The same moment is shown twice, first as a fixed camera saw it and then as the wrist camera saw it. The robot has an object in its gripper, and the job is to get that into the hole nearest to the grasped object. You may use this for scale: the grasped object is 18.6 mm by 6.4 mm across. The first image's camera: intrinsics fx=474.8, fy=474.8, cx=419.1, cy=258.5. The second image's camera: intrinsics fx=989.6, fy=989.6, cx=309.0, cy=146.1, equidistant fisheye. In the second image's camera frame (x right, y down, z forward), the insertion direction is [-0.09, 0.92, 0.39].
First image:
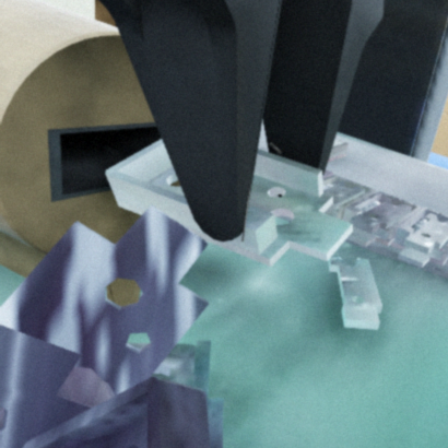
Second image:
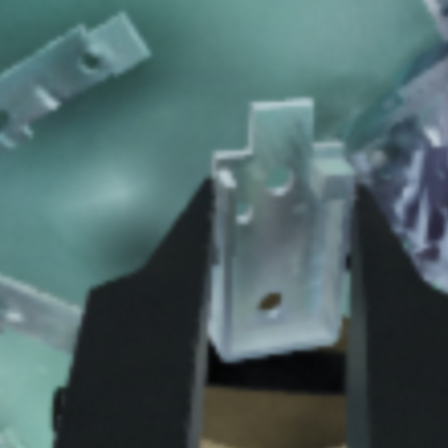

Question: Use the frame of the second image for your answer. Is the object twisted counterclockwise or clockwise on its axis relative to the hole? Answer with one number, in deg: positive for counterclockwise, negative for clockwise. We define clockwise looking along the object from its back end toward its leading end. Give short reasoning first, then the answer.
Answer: Across its leading end, its midline runs from (214, 350) to (330, 331)
Matched to the hole, that would run from (212, 337) to (335, 344)
So it's rolled about 20° counterclockwise
Answer: 20

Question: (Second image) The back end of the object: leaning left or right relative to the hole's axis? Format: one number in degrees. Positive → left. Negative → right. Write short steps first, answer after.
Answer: Leading end at (273, 340)
30 mm back along its center line: (285, 163)
If it were straight, that would be at (289, 159)
The difference has a component of 3.9 px left
At about 7.32 px/mm, that's 3.9 / 7.32 = 0.5 mm
Its back end leans asin(0.5 / 30) = 1° that way, so its leading end points right
Answer: 1

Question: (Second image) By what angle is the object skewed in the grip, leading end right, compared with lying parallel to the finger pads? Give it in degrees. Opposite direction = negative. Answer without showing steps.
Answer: 0

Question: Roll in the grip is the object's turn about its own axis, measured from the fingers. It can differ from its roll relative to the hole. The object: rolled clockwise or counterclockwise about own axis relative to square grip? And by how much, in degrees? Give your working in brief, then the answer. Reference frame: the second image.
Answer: Across its leading end, its midline runs from (214, 350) to (330, 331)
Square in the fingers, that would run from (212, 337) to (335, 343)
So it's rolled about 20° counterclockwise
Answer: counterclockwise, 20°

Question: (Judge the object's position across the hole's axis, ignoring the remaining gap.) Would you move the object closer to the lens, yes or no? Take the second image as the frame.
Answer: No
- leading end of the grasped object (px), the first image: (152, 162)
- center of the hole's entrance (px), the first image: (124, 156)
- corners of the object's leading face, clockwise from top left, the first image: (101, 172), (186, 124), (194, 154), (115, 204)
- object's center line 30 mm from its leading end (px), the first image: (297, 215)
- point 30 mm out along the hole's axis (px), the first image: (262, 216)
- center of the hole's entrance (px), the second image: (274, 369)
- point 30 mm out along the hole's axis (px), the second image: (289, 196)
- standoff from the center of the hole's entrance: 6.0 mm
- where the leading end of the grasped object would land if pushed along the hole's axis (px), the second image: (271, 372)
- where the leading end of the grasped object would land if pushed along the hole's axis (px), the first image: (126, 151)
